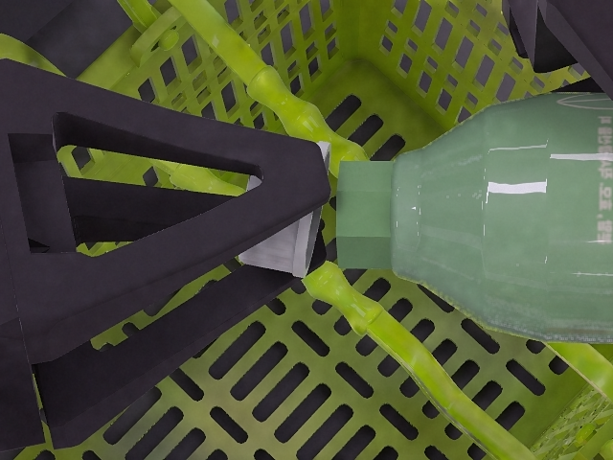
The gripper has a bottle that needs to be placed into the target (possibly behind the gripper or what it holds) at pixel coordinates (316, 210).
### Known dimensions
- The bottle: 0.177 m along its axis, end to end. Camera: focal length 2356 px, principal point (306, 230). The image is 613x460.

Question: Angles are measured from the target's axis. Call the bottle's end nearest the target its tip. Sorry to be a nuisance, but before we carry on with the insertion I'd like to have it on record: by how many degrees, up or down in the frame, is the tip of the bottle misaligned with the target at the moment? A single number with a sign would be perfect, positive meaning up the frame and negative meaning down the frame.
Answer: -10°
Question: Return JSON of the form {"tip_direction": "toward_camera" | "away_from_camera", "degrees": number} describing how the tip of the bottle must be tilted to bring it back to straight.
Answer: {"tip_direction": "toward_camera", "degrees": 3}
